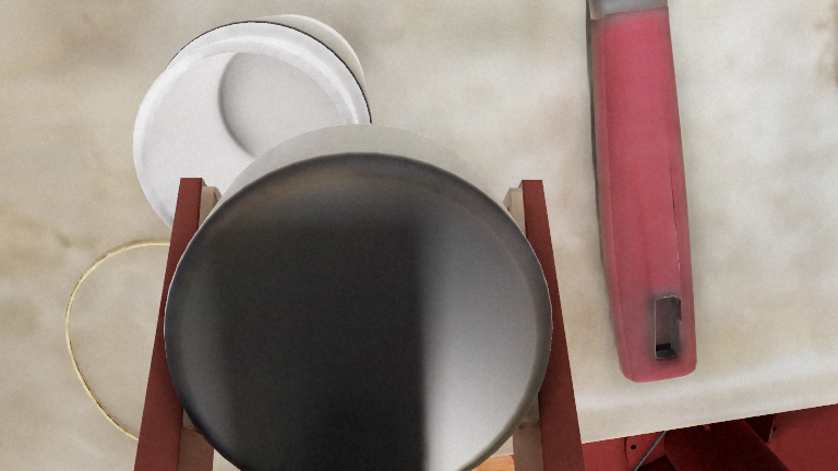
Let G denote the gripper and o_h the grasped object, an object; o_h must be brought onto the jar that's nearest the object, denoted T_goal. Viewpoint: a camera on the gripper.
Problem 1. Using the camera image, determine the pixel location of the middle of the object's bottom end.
(362, 280)
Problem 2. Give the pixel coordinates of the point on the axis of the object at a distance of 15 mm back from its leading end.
(362, 322)
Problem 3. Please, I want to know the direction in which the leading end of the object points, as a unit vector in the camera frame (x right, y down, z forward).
[-0.08, -0.32, 0.94]
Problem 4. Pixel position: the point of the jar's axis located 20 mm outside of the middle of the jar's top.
(227, 183)
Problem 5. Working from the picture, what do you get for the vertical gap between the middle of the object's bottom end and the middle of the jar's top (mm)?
26.8 mm
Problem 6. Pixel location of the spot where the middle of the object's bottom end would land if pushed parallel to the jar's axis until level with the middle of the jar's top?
(362, 228)
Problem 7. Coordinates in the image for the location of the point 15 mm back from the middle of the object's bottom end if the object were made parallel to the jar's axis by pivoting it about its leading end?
(362, 321)
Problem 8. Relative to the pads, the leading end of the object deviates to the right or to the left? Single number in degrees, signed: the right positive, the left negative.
-1
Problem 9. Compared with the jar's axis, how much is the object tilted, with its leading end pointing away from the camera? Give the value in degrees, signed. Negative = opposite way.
0
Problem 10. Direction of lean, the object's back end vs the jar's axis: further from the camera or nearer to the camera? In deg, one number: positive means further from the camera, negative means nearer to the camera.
0
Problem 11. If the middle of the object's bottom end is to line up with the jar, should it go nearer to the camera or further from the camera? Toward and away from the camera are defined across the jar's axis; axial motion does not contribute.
Nearer
